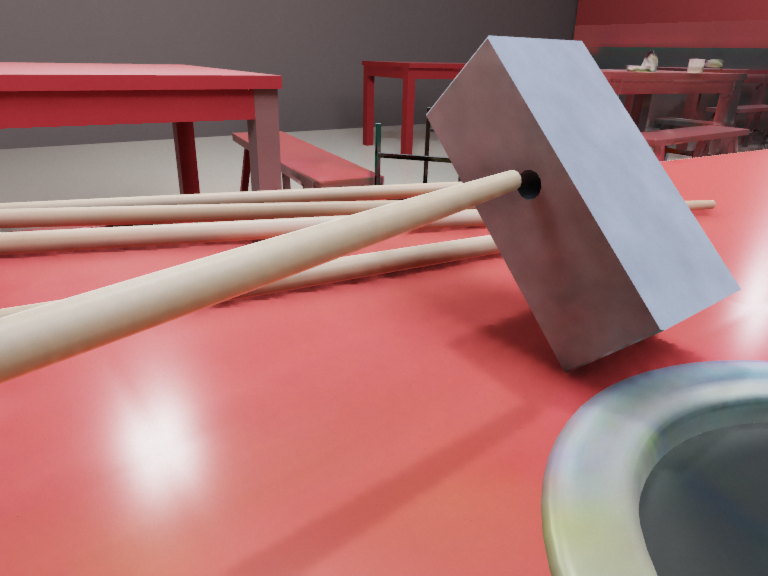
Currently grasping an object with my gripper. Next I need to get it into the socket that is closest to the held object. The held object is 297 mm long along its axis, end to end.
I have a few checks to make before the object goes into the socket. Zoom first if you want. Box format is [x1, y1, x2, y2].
[390, 90, 600, 300]
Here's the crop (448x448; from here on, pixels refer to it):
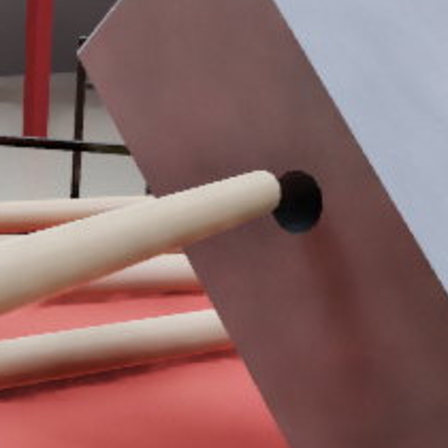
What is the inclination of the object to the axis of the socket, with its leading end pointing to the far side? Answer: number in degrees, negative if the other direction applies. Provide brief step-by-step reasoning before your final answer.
If it were straight, the object would be seen about 39° from end-on
It's seen about 37° from end-on
Its rear end leans 39 - 37 = 2° to the near side, so its leading end points to the far side
Answer: 2
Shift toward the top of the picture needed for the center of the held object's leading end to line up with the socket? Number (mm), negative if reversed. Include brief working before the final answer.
Leading end at [265, 190], socket at [296, 202]
Gap along the axis ≈ 5.8 mm
Pushed straight in, it lands at [303, 184]
Its miss has a component of 16.3 px toward the top of the picture
Scale that way ≈ 9.97 px/mm
Offset = 16.3 / 9.97 = 1.6 mm
Answer: -1.6
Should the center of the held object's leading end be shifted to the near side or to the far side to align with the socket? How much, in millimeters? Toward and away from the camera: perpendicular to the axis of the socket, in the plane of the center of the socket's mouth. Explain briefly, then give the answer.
Leading end at [265, 190], socket at [296, 202]
Gap along the axis ≈ 5.8 mm
Pushed straight in, it lands at [303, 184]
Its miss has a component of 9.1 px to the near side
Scale that way ≈ 8.08 px/mm
Offset = 9.1 / 8.08 = 1.1 mm
Answer: 1.1 mm to the far side
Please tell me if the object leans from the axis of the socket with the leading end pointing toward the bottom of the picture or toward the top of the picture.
Up
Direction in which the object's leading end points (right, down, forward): [0.73, -0.31, 0.61]
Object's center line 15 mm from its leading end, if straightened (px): [159, 208]
